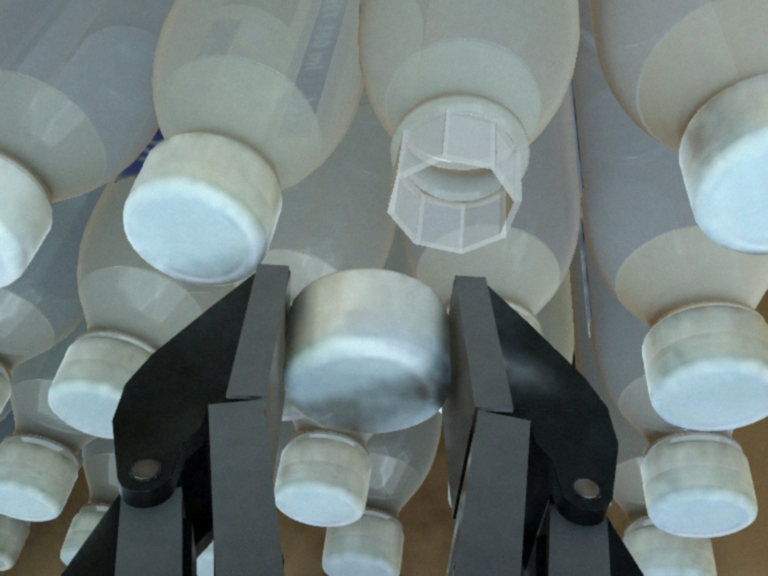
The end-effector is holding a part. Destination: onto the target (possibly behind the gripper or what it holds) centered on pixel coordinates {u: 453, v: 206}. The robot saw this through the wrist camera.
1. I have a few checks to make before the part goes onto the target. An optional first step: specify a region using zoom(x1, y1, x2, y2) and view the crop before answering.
zoom(180, 90, 590, 500)
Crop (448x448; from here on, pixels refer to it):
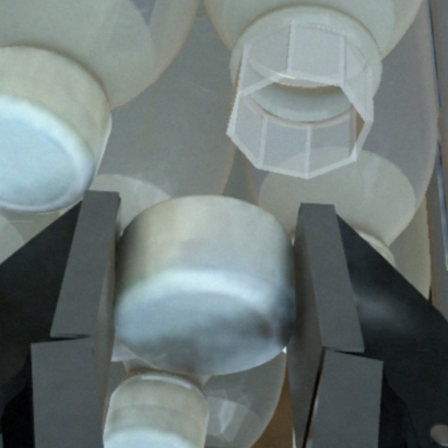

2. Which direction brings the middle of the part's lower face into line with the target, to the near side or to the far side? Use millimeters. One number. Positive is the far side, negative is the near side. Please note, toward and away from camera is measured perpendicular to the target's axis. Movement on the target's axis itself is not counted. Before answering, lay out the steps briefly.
Leading end at x=206, y=251, target at x=298, y=127
Gap along the axis ≈ 17.7 mm
Pushed straight on, it lands at x=217, y=183
Its miss has a component of 64.2 px to the far side
Scale that way ≈ 3.74 px/mm
Offset = 64.2 / 3.74 = 17.2 mm
Answer: -17.2

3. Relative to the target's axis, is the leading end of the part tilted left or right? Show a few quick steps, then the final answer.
Leading end at x=206, y=251
10 mm back along its center line: x=204, y=295
If it were straight, that would be at x=199, y=295
The difference has a component of 5.4 px right
At about 5.63 px/mm, that's 5.4 / 5.63 = 1.0 mm
Its rear end leans asin(1.0 / 10) = 6° that way, so its leading end points left
Answer: Left

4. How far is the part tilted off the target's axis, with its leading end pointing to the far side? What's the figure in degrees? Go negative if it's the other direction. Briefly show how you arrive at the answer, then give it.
Leading end at x=206, y=251
10 mm back along its center line: x=204, y=295
If it were straight, that would be at x=199, y=295
The difference has a component of 0.3 px to the far side
At about 3.28 px/mm, that's 0.3 / 3.28 = 0.1 mm
Its rear end leans asin(0.1 / 10) = 1° that way, so its leading end points to the near side
Answer: -1
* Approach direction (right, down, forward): [0.11, -0.75, 0.66]
